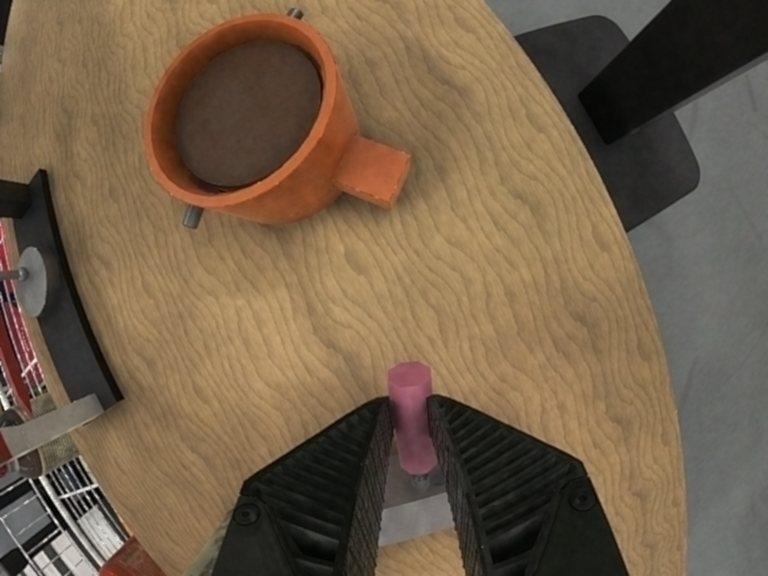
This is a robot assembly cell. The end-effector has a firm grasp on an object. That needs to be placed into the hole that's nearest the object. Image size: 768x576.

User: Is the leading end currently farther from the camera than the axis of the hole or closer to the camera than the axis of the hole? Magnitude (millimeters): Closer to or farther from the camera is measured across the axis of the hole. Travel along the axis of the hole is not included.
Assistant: 5.9 mm closer
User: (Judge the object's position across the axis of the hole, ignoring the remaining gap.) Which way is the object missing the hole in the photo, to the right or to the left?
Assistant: It's missing it to the left.
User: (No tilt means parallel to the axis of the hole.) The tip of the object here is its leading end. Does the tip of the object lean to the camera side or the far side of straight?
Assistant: It leans to the camera side, by 5.1°.
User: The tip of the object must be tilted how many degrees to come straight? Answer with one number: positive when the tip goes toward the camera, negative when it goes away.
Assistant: -5.1°
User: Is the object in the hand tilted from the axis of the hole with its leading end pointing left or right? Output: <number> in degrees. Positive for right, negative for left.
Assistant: 0.9
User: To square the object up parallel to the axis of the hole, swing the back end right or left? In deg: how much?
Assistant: 0.9 deg right
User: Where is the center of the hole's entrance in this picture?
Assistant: (437, 477)
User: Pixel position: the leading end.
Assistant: (421, 489)
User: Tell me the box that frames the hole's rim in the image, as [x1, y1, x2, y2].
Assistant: [426, 468, 447, 486]
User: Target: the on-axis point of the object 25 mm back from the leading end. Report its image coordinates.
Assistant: (417, 447)
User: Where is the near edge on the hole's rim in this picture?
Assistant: (437, 486)
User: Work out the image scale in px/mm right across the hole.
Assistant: 2.6
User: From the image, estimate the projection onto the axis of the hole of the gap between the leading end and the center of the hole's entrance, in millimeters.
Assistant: 1.1
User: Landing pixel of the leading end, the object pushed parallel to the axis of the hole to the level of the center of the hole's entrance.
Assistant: (421, 491)
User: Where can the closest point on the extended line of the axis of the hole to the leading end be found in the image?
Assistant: (437, 475)
